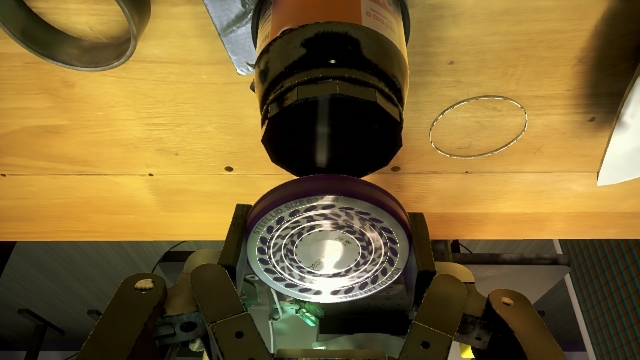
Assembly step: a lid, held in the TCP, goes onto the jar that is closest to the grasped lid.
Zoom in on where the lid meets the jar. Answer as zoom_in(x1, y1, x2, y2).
zoom_in(180, 0, 540, 360)
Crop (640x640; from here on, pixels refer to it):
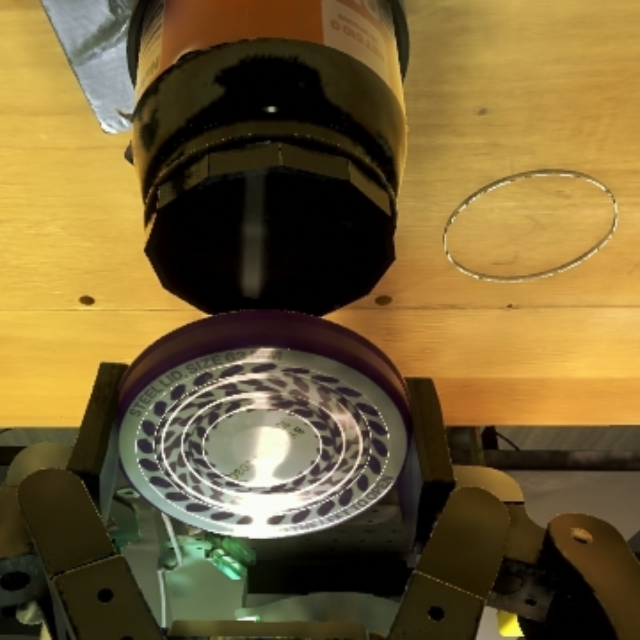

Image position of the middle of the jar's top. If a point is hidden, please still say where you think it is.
(271, 254)

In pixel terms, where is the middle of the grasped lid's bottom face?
(262, 421)

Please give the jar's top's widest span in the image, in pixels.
251

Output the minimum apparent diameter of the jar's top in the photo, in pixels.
157

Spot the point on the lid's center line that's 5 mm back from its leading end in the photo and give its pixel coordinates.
(262, 438)

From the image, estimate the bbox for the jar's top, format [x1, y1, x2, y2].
[145, 165, 396, 324]

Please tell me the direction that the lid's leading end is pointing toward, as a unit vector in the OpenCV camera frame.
[0.01, -0.65, 0.76]

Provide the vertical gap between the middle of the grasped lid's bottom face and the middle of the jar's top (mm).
37.8

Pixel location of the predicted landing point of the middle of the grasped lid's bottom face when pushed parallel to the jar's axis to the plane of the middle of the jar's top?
(261, 285)

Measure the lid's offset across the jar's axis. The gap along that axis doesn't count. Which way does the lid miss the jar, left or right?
left

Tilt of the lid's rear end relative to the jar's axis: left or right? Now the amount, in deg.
0°

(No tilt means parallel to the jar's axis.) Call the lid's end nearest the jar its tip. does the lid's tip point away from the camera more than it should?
yes

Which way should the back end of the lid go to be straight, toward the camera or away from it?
Away from the camera, by 15°.

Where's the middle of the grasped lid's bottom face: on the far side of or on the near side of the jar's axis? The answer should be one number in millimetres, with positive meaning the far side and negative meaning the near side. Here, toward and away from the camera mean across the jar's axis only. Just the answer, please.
+12.1
